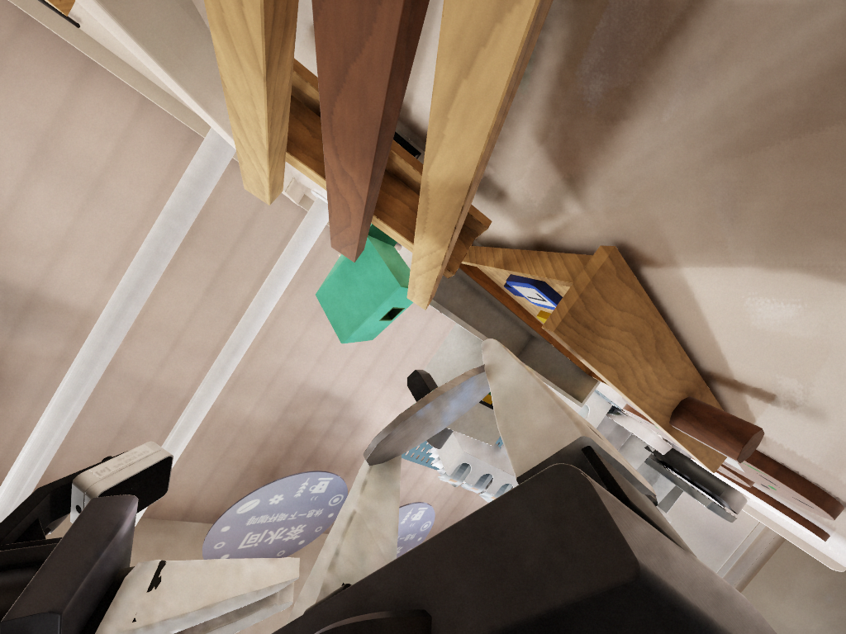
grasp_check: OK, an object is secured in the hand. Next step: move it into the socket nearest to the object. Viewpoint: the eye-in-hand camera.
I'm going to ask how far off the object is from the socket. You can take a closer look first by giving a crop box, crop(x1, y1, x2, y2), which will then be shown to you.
crop(280, 230, 480, 430)
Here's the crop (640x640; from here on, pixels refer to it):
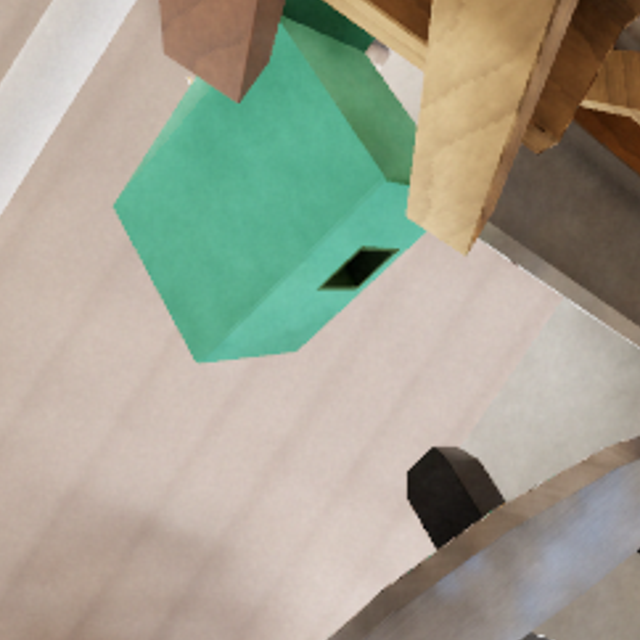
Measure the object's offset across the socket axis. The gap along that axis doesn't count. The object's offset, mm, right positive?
-6.6 mm
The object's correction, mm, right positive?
6.6 mm
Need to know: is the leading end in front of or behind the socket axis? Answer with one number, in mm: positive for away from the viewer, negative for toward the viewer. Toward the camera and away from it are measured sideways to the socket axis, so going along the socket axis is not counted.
0.1
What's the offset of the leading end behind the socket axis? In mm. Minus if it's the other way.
0.1
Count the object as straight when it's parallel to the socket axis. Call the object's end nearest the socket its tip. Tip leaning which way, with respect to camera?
Away from the camera.
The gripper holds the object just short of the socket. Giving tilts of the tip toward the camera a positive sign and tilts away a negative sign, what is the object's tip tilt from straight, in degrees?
-13°
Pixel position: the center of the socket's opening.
[358, 269]
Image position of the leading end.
[431, 458]
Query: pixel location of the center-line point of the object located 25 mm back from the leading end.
[514, 593]
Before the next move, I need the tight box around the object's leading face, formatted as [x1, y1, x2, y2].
[400, 442, 460, 474]
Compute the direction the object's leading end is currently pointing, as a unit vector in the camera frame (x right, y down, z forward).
[-0.51, -0.70, 0.50]
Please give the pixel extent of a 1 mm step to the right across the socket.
5.6
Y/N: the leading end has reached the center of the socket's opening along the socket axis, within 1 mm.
no
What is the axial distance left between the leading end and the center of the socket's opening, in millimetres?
35.4 mm
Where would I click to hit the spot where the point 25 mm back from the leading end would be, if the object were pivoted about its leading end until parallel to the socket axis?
[515, 595]
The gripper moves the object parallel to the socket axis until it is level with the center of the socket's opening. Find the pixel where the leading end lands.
[327, 288]
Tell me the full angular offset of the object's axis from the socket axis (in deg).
13°
